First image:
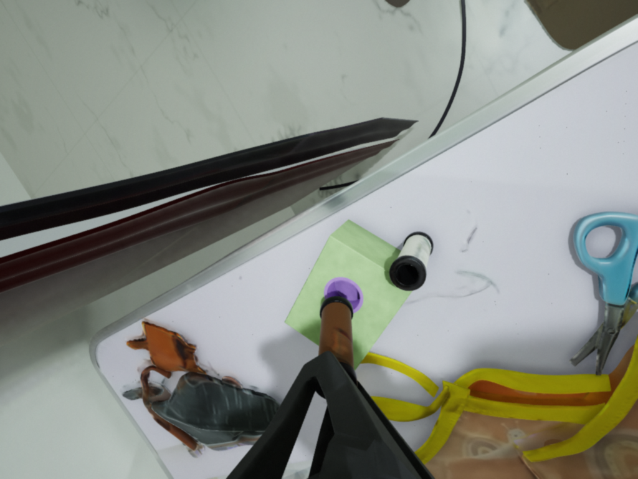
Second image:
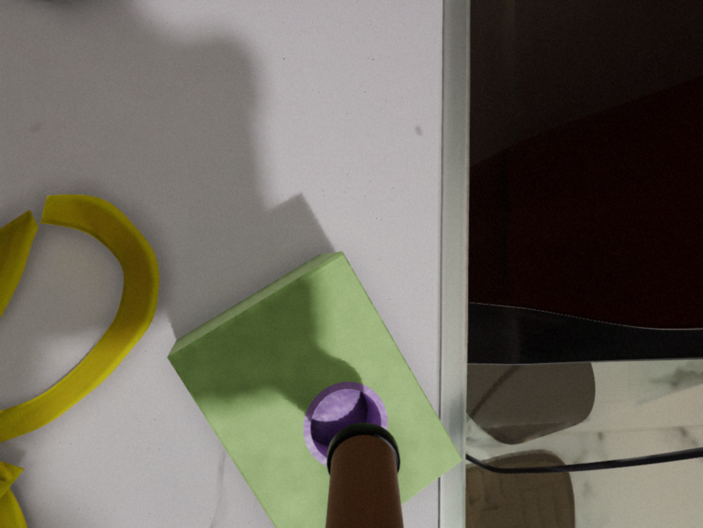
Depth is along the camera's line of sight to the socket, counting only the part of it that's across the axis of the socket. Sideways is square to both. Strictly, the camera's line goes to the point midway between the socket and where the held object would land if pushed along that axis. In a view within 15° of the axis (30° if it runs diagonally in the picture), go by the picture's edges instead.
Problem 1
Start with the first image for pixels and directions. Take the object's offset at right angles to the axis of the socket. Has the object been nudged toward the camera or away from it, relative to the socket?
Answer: Toward it
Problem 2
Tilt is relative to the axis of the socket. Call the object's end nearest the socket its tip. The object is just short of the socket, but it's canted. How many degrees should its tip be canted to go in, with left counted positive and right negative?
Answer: -18.4°
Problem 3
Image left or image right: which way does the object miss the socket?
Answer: Image right
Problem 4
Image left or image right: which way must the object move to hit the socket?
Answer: Image left
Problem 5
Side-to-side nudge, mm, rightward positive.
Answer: -1 mm
